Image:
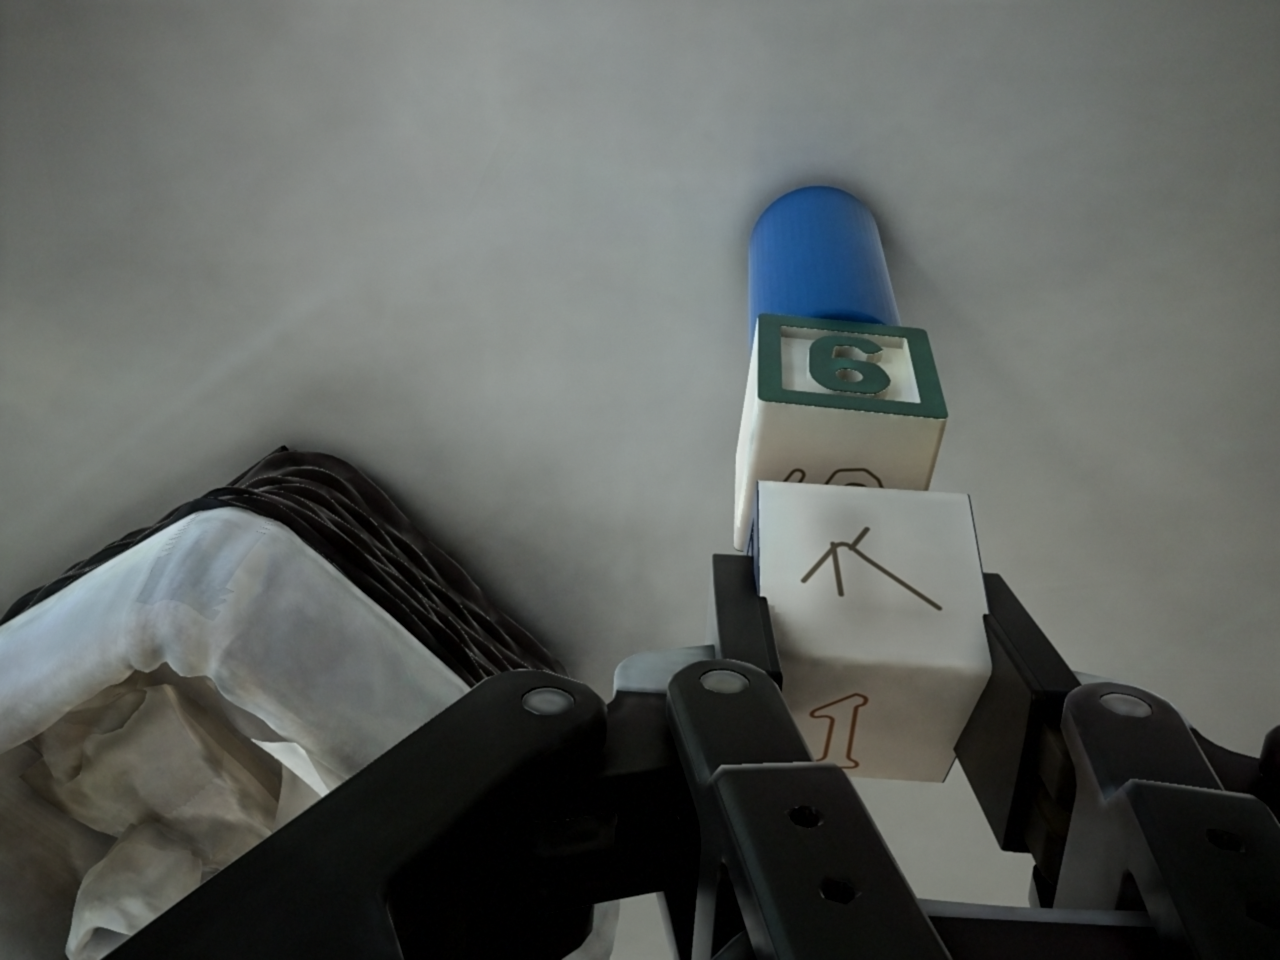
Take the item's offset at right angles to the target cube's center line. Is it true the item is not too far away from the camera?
No
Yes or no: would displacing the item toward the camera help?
Yes
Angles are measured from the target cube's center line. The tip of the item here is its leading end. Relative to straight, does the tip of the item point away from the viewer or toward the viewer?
toward
